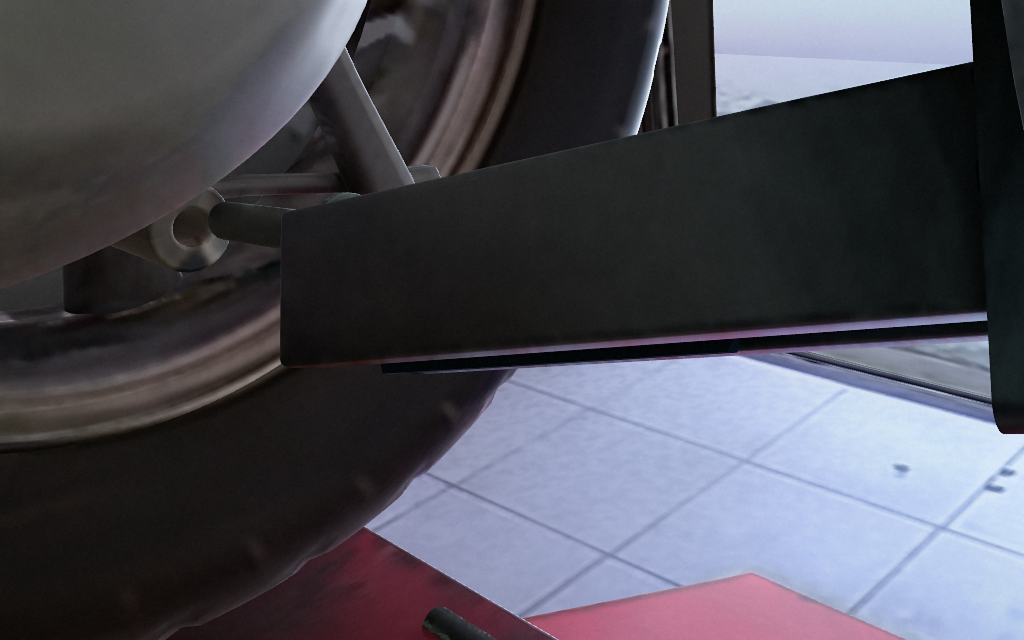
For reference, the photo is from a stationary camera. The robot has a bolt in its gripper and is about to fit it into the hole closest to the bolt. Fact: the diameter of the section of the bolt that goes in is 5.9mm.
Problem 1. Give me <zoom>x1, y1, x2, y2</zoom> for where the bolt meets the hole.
<zoom>110, 100, 290, 280</zoom>
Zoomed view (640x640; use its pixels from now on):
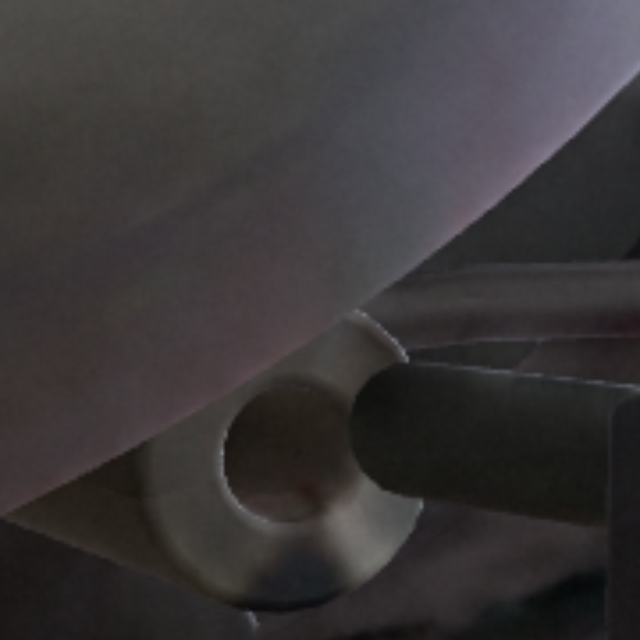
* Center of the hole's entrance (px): [293, 456]
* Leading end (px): [403, 427]
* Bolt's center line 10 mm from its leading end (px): [517, 443]
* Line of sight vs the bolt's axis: 28 deg
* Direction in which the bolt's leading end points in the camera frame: [-0.67, -0.13, 0.73]
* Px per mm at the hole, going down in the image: 21.6
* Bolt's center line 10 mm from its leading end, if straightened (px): [520, 462]
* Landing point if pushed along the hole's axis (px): [283, 391]

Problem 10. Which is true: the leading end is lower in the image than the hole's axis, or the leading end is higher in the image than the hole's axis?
Higher

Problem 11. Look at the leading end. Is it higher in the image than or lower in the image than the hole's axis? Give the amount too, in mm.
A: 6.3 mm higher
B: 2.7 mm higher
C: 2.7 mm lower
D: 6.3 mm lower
B

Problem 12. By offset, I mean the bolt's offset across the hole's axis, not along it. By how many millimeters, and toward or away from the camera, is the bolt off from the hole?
1.4 mm toward the camera.

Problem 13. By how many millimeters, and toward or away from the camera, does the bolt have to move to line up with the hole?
1.4 mm away from the camera.

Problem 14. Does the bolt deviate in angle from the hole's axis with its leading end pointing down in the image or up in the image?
Down

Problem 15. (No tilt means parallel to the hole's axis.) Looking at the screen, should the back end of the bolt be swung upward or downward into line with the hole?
downward

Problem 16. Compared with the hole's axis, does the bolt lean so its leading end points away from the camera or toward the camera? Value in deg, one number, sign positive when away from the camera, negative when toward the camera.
2
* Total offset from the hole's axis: 3.1 mm
